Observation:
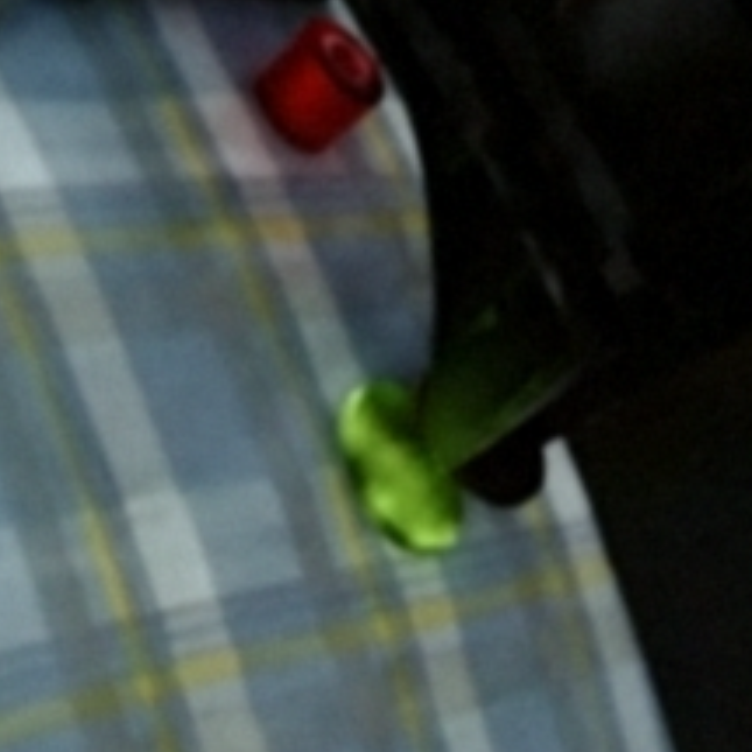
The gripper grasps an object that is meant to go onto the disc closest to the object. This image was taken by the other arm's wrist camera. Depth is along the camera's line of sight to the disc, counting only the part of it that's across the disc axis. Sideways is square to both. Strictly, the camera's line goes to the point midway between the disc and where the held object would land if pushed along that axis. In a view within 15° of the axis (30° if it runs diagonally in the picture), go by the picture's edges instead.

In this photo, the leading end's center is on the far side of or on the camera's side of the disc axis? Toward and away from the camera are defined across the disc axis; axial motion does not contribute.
far side
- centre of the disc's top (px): x=410, y=462
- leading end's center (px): x=475, y=439
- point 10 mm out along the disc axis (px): x=434, y=449
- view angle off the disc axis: 52°
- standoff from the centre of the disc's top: 7 mm
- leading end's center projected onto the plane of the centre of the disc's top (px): x=459, y=448
